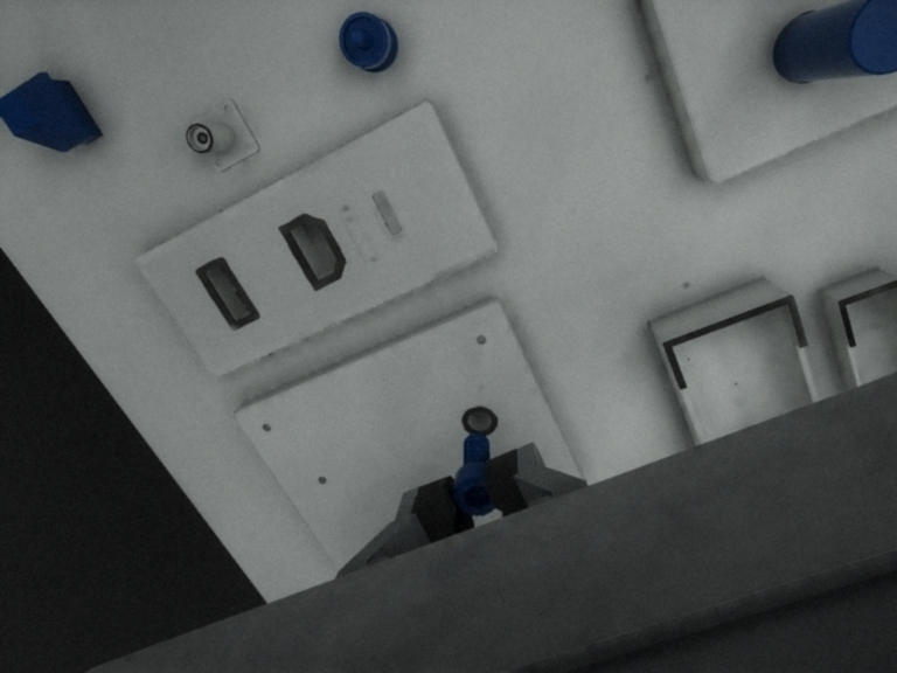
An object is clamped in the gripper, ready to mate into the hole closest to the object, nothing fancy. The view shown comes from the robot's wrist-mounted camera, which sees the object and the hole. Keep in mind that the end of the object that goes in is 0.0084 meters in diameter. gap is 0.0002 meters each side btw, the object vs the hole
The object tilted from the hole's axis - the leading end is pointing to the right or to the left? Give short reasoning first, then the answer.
Leading end at (476, 443)
20 mm back along its center line: (476, 479)
If it were straight, that would be at (472, 481)
The difference has a component of 3.7 px to the right
At about 3.45 px/mm, that's 3.7 / 3.45 = 1.1 mm
Its tail end leans asin(1.1 / 20) = 3° that way, so its leading end points to the left
Final answer: Left
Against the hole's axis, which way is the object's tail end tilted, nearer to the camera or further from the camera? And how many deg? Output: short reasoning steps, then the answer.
If it were straight, the object would be seen about 33° from end-on
It's seen about 31° from end-on
Its tail end leans 33 - 31 = 2° nearer to the camera, so its leading end points further from the camera
Final answer: Nearer, 2°
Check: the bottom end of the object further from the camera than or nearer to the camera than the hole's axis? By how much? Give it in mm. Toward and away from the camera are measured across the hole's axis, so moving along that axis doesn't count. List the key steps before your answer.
Leading end at (476, 443), hole at (479, 421)
Gap along the axis ≈ 22.1 mm
Pushed straight in, it lands at (479, 410)
Its miss has a component of 11.7 px nearer to the camera
Scale that way ≈ 2.41 px/mm
Offset = 11.7 / 2.41 = 4.9 mm
Final answer: Nearer, 4.9 mm
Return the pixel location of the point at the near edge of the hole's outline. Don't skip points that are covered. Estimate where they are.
(480, 411)
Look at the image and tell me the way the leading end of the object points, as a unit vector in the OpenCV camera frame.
[0.05, -0.34, 0.94]
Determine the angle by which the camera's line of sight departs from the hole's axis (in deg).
31°
